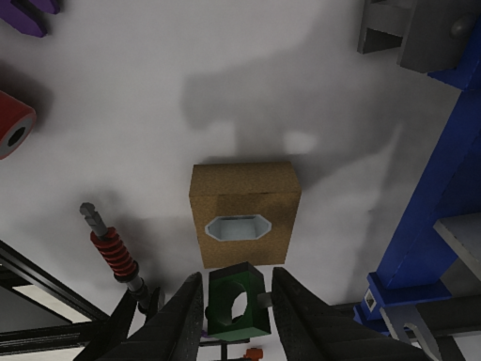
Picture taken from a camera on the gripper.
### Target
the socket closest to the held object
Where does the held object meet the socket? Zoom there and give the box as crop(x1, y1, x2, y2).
crop(160, 130, 370, 340)
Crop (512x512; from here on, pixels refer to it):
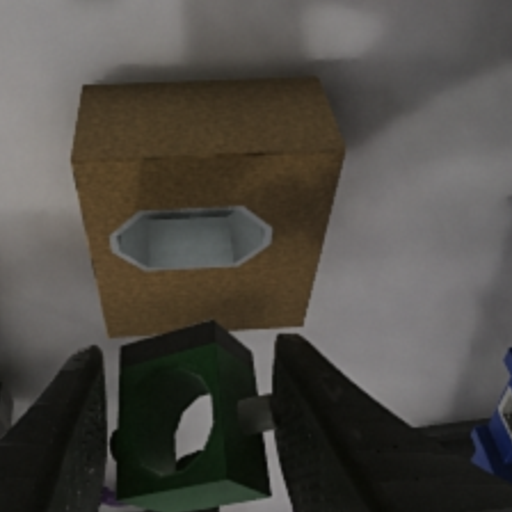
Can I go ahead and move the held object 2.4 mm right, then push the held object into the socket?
Not yet. Tilt the held object's rear end 5° to the near side, pivoting on its leading end. Then make that move, and push it straight in.
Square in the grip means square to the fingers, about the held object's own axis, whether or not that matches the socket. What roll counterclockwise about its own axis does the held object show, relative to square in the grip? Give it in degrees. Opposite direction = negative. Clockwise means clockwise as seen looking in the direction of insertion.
28
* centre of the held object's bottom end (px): (187, 347)
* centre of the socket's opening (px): (191, 240)
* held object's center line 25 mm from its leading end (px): (195, 483)
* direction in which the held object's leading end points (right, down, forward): [-0.07, -0.72, 0.69]
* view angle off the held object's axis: 68°
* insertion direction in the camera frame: [-0.06, -0.65, 0.76]
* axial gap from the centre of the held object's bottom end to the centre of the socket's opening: 28.3 mm
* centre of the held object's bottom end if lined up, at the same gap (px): (198, 346)
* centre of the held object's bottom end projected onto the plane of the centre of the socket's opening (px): (182, 241)
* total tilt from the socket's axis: 5°
